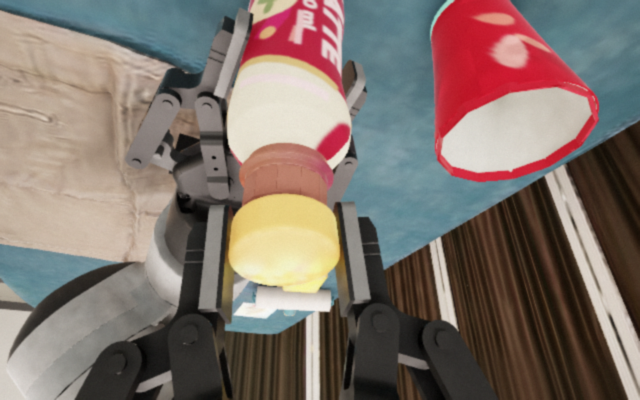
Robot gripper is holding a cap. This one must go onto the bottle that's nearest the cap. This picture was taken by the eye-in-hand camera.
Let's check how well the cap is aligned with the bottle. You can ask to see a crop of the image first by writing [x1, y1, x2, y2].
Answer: [180, 130, 370, 320]
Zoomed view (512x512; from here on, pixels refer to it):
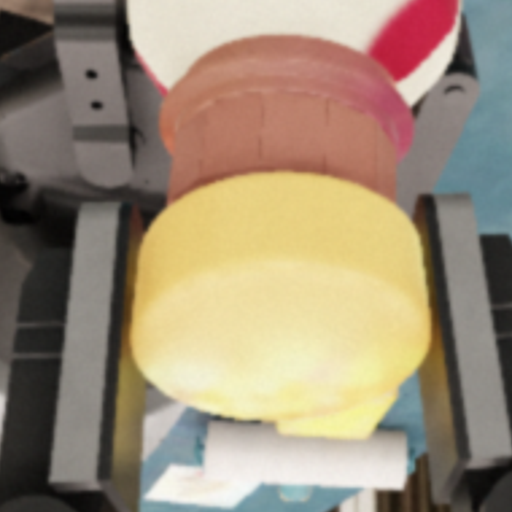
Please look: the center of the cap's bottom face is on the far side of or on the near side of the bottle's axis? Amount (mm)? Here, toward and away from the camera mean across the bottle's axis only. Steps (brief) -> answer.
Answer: Leading end at [284, 252], bottle at [280, 229]
Gap along the axis ≈ 5.2 mm
Pushed straight on, it lands at [286, 219]
Its miss has a component of 9.7 px to the near side
Scale that way ≈ 3.33 px/mm
Offset = 9.7 / 3.33 = 2.9 mm
Answer: 2.9 mm to the near side
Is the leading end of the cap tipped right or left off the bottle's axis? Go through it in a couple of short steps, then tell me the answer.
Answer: Leading end at [284, 252]
10 mm back along its center line: [286, 313]
If it were straight, that would be at [279, 318]
The difference has a component of 6.0 px right
At about 7.52 px/mm, that's 6.0 / 7.52 = 0.8 mm
Its rear end leans asin(0.8 / 10) = 5° that way, so its leading end points left
Answer: left
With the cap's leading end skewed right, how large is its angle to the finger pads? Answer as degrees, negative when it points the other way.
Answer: 0
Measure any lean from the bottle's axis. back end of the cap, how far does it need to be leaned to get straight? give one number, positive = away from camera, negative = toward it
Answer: +10°
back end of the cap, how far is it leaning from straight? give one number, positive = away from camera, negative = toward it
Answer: -10°
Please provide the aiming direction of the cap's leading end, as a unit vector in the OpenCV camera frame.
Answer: [-0.08, -0.77, 0.64]
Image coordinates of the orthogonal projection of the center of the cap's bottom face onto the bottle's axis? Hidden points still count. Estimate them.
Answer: [278, 261]
